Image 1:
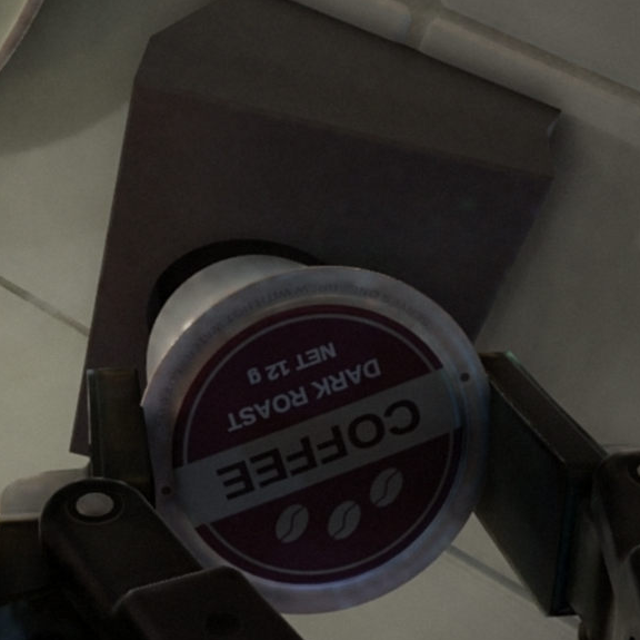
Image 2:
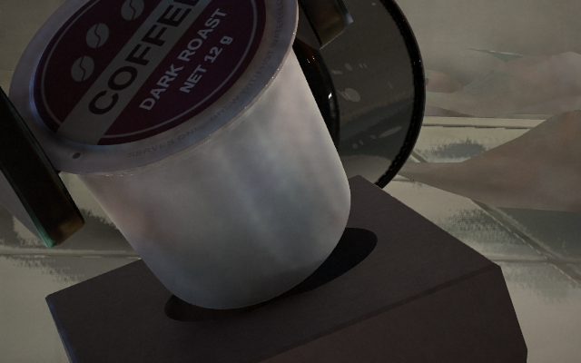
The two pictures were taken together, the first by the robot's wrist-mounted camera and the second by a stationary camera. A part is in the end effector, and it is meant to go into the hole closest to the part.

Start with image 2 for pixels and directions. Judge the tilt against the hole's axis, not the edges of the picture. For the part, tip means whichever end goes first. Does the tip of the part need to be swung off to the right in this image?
No.

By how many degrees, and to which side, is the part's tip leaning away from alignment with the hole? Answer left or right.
8 degrees, right

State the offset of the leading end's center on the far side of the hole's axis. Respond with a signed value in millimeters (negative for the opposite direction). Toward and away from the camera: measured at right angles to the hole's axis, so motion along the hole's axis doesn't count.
-0.9

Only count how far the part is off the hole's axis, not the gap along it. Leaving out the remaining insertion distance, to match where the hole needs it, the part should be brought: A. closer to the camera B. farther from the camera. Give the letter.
B

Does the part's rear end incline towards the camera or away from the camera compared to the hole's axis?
towards

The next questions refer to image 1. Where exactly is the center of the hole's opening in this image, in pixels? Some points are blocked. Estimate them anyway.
(253, 328)

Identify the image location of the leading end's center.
(250, 357)

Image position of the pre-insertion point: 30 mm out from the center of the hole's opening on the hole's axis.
(233, 446)

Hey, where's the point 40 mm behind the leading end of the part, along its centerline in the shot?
(307, 434)

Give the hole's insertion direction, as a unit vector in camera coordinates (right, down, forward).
[0.19, -0.63, 0.75]

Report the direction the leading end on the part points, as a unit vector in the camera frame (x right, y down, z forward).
[-0.10, -0.24, 0.97]

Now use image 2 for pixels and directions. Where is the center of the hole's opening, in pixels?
(270, 273)

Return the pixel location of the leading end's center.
(253, 228)

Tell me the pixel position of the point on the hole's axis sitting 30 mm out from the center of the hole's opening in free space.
(214, 116)

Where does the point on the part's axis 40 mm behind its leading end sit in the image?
(162, 74)

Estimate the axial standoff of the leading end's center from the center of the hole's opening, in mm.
8.9 mm

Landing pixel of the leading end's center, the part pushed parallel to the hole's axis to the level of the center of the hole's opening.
(270, 274)

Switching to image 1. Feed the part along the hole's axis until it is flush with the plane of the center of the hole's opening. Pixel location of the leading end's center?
(255, 324)

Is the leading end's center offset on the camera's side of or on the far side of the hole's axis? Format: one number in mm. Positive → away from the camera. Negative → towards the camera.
-0.9
